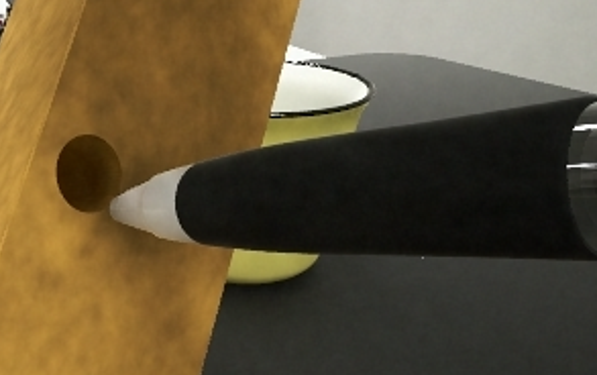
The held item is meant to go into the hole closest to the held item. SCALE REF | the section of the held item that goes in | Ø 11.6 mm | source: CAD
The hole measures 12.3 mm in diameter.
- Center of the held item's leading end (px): (118, 209)
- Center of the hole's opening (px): (89, 173)
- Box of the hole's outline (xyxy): [56, 134, 121, 213]
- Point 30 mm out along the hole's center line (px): (255, 147)
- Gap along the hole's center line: 1 mm
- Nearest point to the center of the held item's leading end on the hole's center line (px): (92, 173)
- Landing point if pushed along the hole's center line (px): (115, 209)
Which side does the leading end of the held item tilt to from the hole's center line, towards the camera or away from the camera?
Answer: Away
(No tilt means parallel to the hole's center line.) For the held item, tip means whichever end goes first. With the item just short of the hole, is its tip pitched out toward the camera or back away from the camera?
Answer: Back away from the camera
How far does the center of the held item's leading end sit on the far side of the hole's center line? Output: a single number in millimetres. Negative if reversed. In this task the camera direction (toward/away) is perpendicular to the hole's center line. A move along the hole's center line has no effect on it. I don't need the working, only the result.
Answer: 4
